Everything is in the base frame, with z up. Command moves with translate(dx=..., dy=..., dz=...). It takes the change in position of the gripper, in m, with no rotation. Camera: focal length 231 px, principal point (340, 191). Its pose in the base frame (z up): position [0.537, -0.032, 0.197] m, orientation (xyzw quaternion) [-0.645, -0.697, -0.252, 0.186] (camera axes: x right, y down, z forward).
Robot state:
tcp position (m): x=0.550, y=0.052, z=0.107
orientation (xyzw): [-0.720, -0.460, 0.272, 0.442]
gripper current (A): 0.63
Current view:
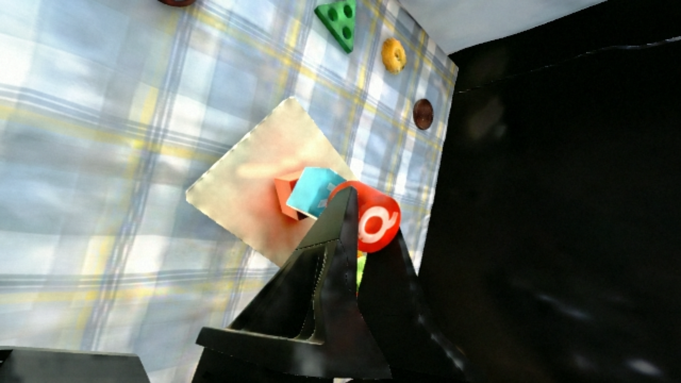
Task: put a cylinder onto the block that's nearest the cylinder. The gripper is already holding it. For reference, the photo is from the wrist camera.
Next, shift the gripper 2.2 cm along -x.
translate(dx=-0.022, dy=0.000, dz=0.000)
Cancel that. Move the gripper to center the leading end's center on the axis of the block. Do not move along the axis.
translate(dx=-0.001, dy=-0.004, dz=0.000)
